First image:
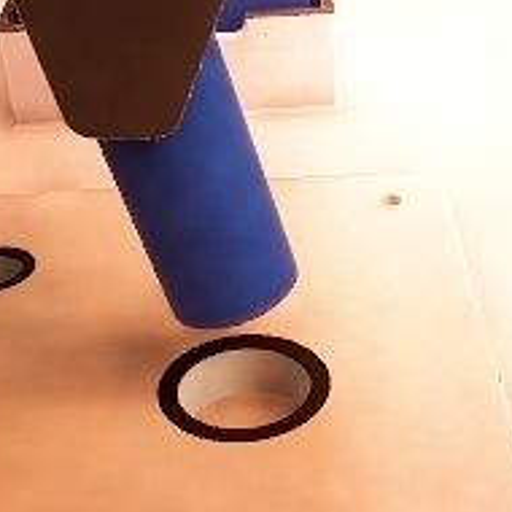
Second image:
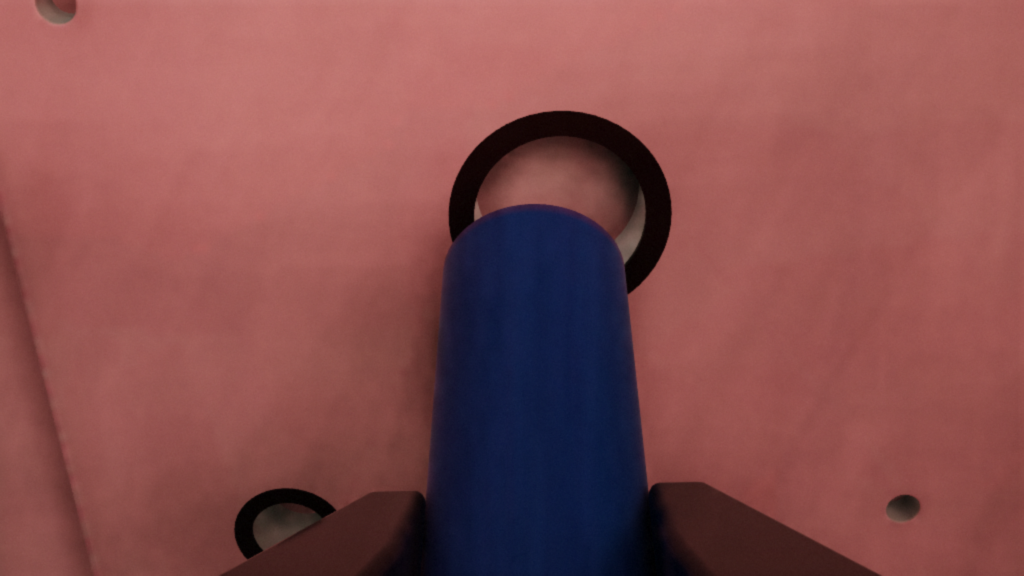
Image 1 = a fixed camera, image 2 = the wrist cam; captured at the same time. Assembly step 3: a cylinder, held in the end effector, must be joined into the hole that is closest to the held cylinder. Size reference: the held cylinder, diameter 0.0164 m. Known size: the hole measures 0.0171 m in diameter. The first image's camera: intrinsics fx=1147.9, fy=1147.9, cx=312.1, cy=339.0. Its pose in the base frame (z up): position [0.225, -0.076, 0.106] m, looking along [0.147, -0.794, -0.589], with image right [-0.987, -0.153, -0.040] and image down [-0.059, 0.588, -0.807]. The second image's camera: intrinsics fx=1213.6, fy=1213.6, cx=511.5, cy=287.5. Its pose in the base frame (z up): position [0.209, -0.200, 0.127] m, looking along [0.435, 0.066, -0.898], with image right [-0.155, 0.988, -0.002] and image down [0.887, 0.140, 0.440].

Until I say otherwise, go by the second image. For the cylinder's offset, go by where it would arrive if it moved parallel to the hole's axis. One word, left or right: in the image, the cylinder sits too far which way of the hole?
left
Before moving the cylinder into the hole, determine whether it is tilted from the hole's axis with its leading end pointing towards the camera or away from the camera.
towards
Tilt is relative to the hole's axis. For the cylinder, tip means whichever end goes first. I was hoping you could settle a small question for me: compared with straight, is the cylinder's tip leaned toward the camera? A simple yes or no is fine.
Yes
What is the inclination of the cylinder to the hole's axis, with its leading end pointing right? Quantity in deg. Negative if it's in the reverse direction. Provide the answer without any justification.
1
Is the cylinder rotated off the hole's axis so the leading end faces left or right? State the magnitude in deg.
right, 1°
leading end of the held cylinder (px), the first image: [236, 291]
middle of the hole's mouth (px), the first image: [244, 384]
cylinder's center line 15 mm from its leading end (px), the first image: [194, 187]
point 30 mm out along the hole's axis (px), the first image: [224, 175]
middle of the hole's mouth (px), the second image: [559, 218]
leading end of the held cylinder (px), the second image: [533, 274]
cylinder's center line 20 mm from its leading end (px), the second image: [536, 437]
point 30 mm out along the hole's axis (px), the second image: [572, 368]
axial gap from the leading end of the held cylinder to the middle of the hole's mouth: 12.6 mm
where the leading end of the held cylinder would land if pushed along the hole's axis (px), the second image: [532, 219]
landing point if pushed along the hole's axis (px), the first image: [243, 371]
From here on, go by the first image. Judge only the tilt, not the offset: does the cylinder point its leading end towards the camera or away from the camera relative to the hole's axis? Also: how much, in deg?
towards, 2°
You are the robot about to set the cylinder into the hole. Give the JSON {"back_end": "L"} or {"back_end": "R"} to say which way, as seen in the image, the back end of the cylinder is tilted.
{"back_end": "L"}
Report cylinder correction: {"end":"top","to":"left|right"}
{"end":"top","to":"right"}
